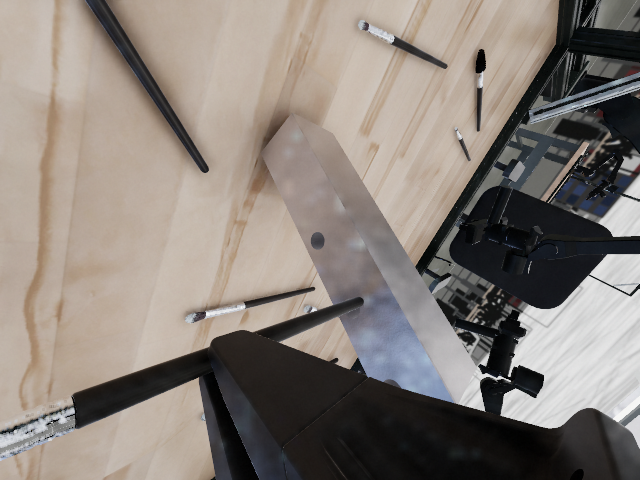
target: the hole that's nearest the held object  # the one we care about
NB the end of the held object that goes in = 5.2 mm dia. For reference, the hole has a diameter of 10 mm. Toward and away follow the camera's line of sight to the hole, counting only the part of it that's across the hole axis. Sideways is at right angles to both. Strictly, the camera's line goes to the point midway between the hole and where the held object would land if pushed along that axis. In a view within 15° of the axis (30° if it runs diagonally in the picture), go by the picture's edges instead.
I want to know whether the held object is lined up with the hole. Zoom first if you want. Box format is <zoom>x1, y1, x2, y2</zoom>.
<zoom>300, 240, 400, 340</zoom>
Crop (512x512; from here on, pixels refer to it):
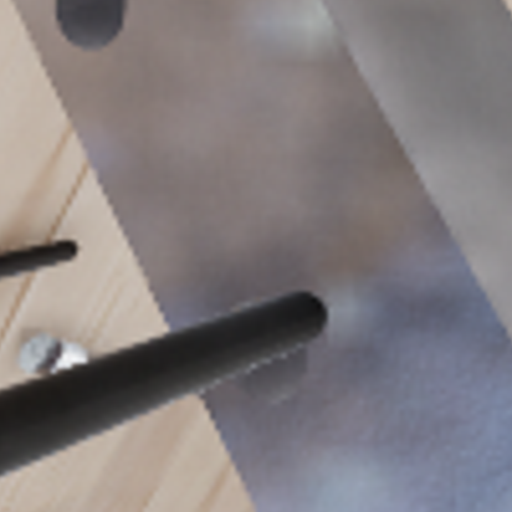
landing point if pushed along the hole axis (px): [330, 305]
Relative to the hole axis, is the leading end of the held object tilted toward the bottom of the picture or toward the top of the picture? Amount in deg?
up, 1 degree
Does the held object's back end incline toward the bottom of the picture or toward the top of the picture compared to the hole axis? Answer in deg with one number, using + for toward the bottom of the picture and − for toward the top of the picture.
1
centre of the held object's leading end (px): [314, 311]
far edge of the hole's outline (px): [223, 364]
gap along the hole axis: 3.0 mm
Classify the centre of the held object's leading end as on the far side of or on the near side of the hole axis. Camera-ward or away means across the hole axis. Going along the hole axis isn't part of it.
near side
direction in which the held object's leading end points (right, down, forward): [0.62, -0.02, 0.78]
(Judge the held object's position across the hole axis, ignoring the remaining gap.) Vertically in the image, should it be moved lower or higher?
Lower
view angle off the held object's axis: 33 degrees
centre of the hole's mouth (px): [262, 351]
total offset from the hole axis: 9.4 mm
